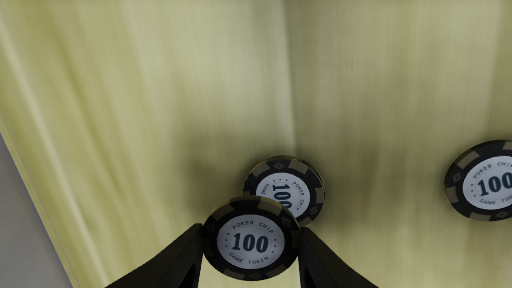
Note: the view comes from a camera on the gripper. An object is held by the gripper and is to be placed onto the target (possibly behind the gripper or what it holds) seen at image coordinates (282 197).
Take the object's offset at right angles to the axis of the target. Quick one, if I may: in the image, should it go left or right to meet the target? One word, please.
right
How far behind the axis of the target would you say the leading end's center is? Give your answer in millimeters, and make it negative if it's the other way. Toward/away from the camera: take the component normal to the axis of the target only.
4.0
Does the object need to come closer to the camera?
Yes.
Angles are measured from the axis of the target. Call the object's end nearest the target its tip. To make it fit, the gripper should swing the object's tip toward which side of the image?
Right
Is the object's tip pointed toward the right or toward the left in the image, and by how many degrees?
Toward the left, 7°
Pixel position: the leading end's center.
(251, 237)
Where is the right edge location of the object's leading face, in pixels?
(299, 242)
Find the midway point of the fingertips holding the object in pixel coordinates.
(251, 237)
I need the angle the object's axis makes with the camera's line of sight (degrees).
40°
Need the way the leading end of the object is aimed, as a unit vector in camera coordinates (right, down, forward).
[0.01, -0.35, 0.94]
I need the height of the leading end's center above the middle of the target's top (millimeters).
28.4 mm
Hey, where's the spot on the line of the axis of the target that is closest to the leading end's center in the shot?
(279, 234)
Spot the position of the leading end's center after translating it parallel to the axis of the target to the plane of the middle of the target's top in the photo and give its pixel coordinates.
(259, 200)
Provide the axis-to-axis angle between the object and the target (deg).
7°
